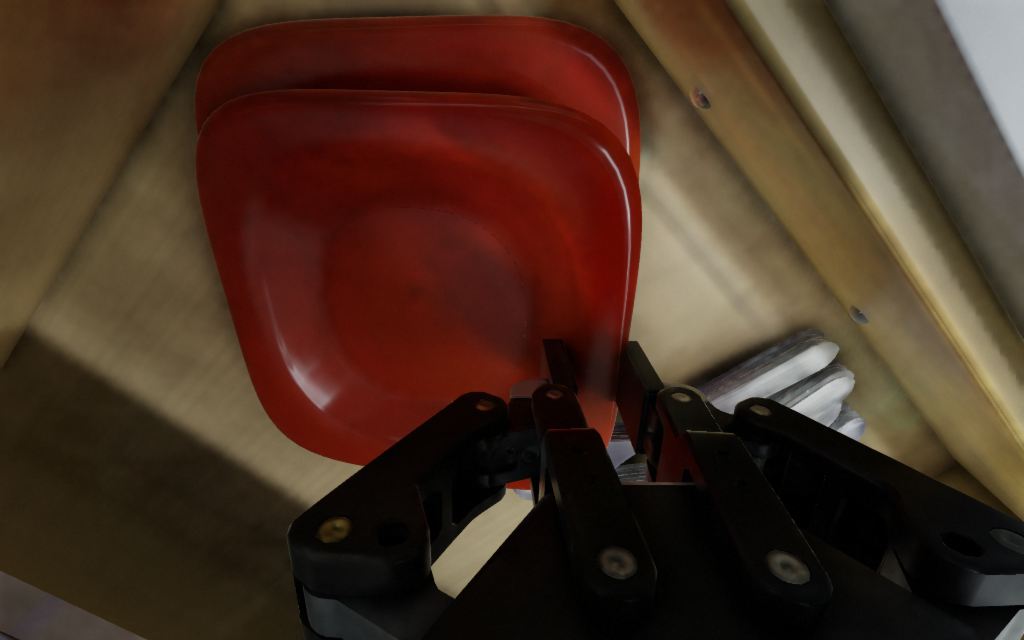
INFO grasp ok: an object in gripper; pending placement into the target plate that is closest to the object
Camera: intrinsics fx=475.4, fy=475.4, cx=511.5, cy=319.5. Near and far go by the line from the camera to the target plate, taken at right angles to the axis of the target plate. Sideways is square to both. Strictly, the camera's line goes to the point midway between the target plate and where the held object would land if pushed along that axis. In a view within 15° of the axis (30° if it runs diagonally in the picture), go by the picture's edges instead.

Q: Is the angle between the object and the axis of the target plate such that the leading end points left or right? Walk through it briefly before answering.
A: Leading end at (425, 308)
10 mm back along its center line: (416, 320)
If it were straight, that would be at (420, 320)
The difference has a component of 3.6 px left
At about 2.78 px/mm, that's 3.6 / 2.78 = 1.3 mm
Its rear end leans asin(1.3 / 10) = 7° that way, so its leading end points right
Answer: right
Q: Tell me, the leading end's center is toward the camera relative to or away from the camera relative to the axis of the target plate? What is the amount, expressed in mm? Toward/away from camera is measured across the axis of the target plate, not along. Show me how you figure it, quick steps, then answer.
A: Leading end at (425, 308), target plate at (425, 258)
Gap along the axis ≈ 10.0 mm
Pushed straight in, it lands at (430, 297)
Its miss has a component of 32.7 px away from the camera
Scale that way ≈ 2.29 px/mm
Offset = 32.7 / 2.29 = 14.3 mm
Answer: 14.3 mm away
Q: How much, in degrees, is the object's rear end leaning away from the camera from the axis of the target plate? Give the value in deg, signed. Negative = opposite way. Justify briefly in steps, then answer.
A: Leading end at (425, 308)
10 mm back along its center line: (416, 320)
If it were straight, that would be at (420, 320)
The difference has a component of 1.8 px away from the camera
At about 2.37 px/mm, that's 1.8 / 2.37 = 0.8 mm
Its rear end leans asin(0.8 / 10) = 5° that way, so its leading end points toward the camera
Answer: 5
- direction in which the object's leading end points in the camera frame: [0.19, -0.46, 0.87]
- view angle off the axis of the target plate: 24°
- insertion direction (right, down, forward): [0.04, -0.46, 0.89]
